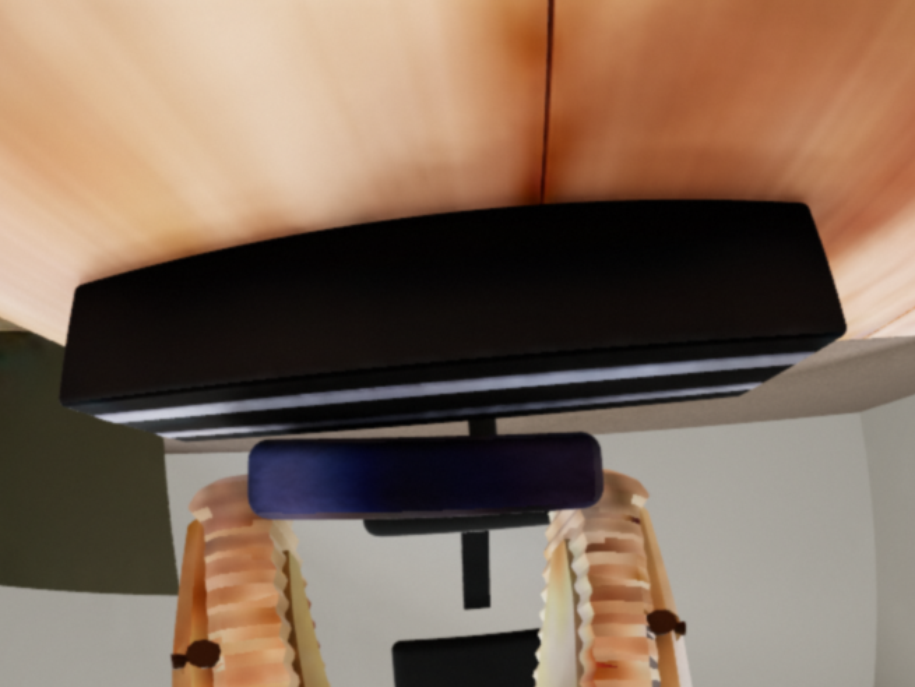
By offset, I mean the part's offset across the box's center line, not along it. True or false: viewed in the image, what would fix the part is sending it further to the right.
True
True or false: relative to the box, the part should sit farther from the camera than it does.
False
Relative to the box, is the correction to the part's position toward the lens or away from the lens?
Toward the lens
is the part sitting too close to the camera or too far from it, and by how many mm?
too far from the camera, 27 mm
